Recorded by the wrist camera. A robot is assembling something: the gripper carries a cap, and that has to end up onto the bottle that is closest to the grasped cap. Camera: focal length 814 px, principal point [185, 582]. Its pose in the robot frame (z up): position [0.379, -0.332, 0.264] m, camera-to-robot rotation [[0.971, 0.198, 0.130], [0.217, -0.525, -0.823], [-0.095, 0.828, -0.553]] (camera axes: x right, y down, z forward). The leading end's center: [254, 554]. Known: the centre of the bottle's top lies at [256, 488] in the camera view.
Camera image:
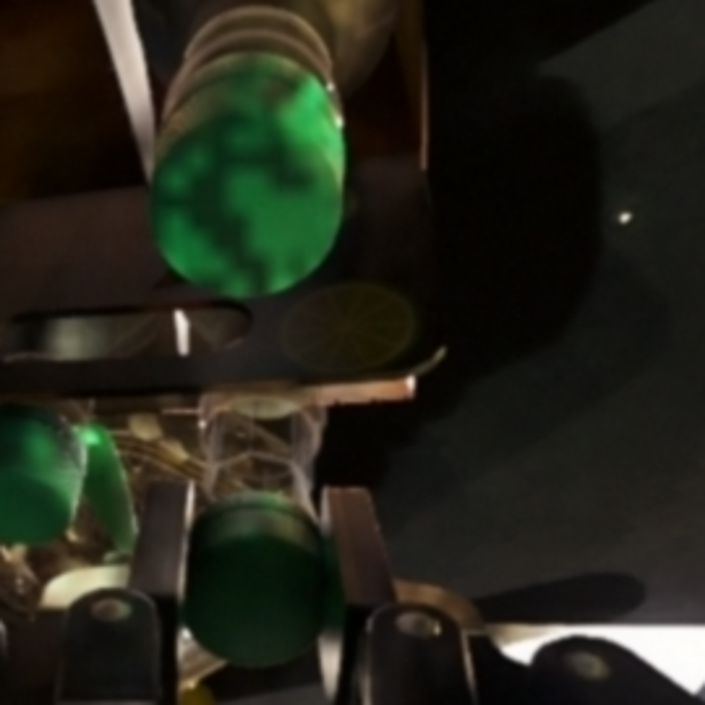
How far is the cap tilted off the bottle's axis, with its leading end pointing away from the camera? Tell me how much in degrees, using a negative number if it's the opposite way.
25
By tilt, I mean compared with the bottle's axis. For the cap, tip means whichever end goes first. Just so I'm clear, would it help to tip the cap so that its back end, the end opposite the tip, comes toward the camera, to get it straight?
No
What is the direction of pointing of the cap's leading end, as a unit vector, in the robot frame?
[0.07, -0.42, -0.90]
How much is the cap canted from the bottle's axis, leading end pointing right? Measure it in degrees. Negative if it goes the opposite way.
-2
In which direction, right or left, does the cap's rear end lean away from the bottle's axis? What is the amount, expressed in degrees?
2° right
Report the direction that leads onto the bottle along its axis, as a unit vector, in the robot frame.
[0.00, 0.00, -1.00]
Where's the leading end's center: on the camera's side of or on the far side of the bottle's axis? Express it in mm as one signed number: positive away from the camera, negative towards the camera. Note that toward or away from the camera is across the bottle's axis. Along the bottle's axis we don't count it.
0.0
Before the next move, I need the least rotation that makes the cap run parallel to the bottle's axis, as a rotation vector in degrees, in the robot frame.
[25, 4, 0]
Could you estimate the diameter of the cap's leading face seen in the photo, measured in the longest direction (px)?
141
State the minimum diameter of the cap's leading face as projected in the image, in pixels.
122
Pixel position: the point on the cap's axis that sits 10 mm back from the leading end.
[254, 583]
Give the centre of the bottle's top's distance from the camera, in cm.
15.6 cm
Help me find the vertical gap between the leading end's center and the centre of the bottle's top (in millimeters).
15.3
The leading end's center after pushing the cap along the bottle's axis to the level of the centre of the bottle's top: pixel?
[257, 489]
